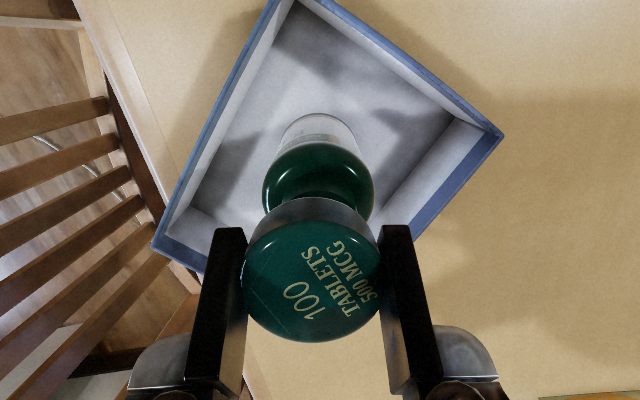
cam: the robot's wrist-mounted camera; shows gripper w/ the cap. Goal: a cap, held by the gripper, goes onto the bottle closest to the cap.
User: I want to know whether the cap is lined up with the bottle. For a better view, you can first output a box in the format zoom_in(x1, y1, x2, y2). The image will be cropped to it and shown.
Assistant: zoom_in(220, 120, 420, 320)
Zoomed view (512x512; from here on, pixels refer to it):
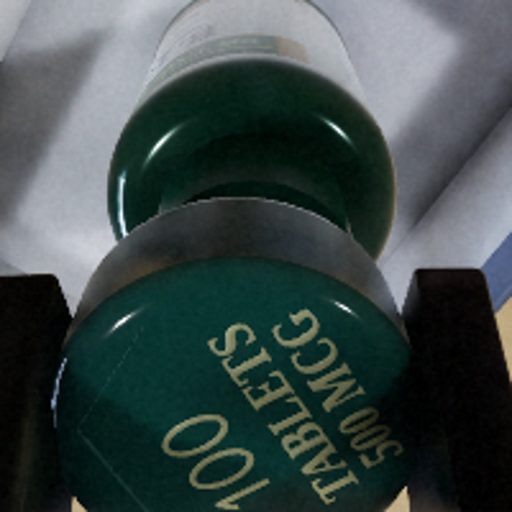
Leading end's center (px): (237, 343)
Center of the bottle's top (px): (252, 278)
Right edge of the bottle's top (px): (359, 279)
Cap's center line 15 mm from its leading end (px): (237, 420)
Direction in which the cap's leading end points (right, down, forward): [-0.02, -0.39, 0.92]
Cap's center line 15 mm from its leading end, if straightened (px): (235, 424)
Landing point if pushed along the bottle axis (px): (239, 267)
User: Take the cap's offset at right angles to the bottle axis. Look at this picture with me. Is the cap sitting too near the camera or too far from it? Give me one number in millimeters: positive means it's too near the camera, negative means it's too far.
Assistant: +2 mm
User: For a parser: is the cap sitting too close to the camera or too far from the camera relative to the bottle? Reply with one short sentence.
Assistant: It is too close to the camera.
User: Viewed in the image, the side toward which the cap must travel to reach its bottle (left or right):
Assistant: Right
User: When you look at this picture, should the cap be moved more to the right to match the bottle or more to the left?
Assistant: right
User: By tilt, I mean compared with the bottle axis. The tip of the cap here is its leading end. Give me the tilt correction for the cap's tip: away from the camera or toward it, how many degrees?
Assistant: Toward the camera, 2°
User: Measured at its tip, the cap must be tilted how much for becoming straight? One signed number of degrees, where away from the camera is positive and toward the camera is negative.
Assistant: -2°
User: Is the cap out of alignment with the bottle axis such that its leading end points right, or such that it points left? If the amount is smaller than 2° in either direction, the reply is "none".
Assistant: none
